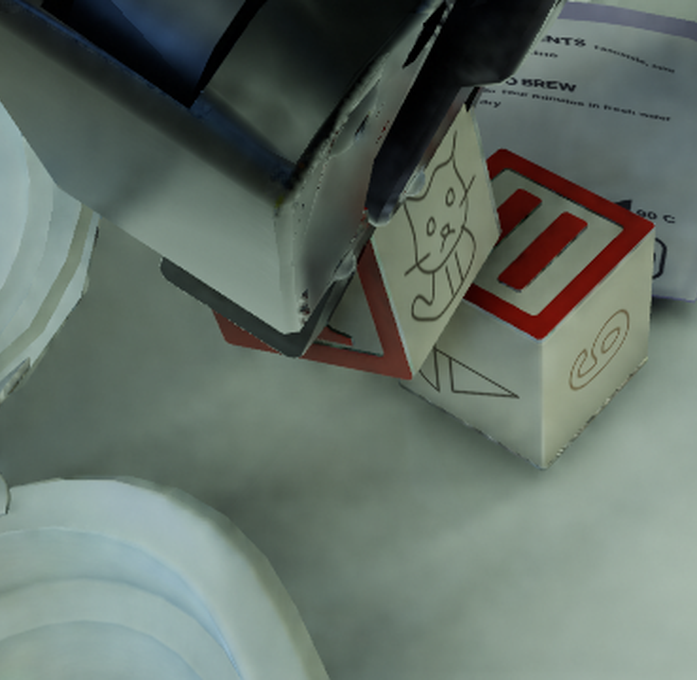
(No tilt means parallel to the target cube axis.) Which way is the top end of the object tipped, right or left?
It's tipped left.
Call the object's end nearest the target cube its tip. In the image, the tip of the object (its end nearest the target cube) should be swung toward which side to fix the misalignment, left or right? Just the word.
left
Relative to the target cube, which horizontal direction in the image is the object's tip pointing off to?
Right
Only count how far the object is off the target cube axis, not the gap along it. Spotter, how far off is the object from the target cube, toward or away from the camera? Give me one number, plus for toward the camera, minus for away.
+10.7 mm
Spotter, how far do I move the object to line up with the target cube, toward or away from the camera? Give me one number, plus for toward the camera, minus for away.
-10.7 mm
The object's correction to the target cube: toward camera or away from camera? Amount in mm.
Away from camera, 10.7 mm.
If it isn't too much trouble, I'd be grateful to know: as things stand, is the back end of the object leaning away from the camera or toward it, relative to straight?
Away
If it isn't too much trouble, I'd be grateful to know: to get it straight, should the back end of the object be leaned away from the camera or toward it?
Toward
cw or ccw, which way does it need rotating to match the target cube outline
cw
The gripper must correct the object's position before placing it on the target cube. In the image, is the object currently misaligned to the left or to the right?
To the left
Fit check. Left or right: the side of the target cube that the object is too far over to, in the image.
Left
